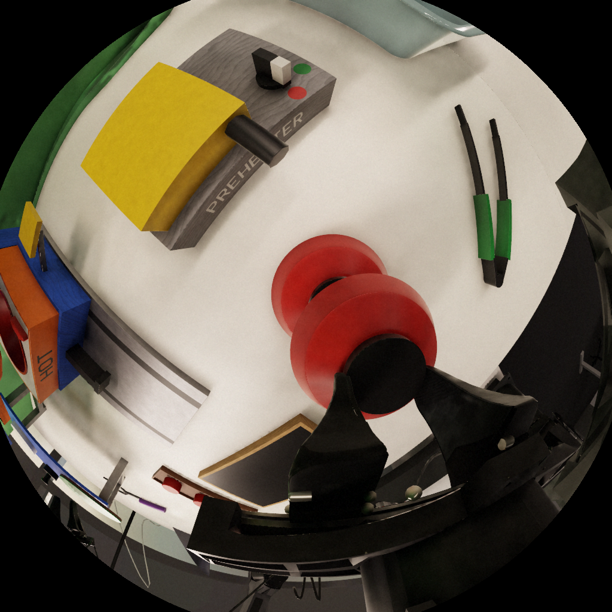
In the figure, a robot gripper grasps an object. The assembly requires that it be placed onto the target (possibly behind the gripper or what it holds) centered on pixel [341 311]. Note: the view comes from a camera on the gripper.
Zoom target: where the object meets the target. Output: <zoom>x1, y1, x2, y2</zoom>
<zoom>250, 220, 460, 430</zoom>
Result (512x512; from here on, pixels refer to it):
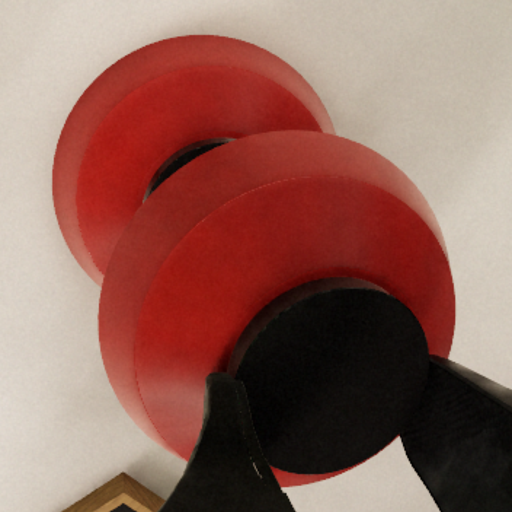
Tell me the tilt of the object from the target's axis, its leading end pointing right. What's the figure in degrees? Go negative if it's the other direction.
2
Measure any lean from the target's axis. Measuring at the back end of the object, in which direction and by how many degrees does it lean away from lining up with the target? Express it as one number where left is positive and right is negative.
+2°
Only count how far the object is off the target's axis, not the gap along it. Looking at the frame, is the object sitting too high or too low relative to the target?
Too low
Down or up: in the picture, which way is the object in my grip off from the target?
down
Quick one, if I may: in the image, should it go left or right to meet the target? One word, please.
left
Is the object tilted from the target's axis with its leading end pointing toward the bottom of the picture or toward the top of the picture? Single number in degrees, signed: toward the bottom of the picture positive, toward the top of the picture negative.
7
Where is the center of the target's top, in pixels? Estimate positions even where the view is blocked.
[223, 222]
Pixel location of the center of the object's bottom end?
[288, 322]
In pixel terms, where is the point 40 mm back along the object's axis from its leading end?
[336, 389]
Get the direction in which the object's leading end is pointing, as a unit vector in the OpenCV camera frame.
[-0.01, -0.17, 0.99]
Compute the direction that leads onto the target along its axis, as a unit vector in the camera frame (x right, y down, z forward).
[-0.04, -0.30, 0.95]
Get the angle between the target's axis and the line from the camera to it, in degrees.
22°
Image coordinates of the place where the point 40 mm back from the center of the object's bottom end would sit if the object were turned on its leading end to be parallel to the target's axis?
[338, 408]
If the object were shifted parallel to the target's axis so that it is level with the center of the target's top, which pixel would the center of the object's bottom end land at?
[273, 297]
